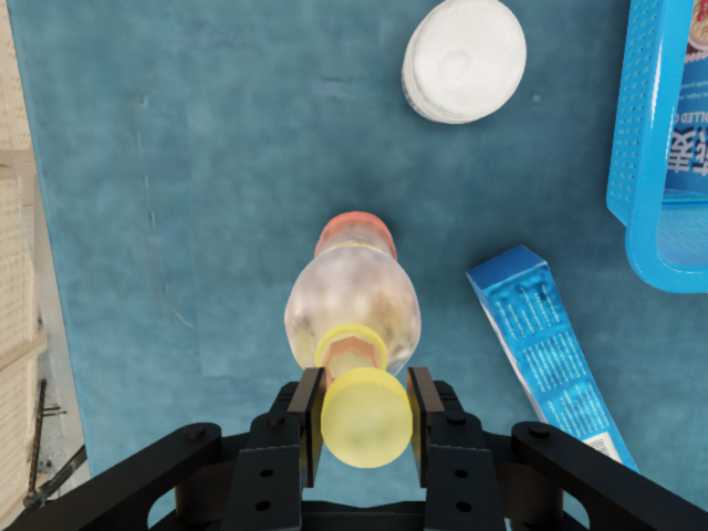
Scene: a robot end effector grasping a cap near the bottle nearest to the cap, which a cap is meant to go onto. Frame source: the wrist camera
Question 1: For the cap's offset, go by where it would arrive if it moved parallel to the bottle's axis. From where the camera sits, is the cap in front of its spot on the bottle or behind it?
in front
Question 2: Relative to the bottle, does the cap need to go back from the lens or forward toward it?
Back from the lens, 0.9 mm.
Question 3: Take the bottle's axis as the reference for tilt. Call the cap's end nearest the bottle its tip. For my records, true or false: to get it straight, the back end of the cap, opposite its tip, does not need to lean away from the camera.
False
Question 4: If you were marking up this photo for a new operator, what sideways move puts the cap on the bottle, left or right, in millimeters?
Left, 5.8 mm
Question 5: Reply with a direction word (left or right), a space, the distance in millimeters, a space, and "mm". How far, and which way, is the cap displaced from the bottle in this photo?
right 5.8 mm
